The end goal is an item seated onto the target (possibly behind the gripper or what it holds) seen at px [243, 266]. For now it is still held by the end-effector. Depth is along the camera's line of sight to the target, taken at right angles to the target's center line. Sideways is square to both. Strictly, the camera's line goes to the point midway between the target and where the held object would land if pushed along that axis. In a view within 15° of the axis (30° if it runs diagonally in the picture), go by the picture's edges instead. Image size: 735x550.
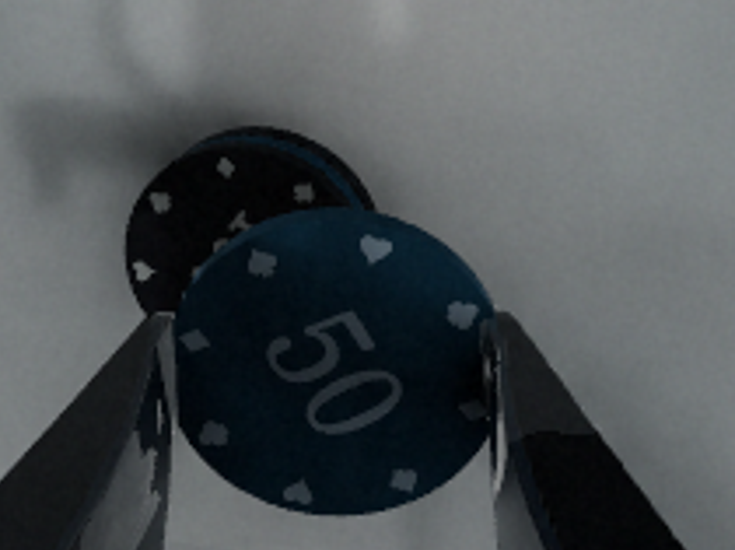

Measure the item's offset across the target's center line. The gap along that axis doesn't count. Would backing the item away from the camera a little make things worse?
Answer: No

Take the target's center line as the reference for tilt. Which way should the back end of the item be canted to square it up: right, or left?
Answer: It should be canted left.

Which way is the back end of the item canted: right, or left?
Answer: It's canted right.

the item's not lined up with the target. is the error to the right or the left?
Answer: to the right

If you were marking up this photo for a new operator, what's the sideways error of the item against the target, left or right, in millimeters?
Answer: Right, 16.2 mm
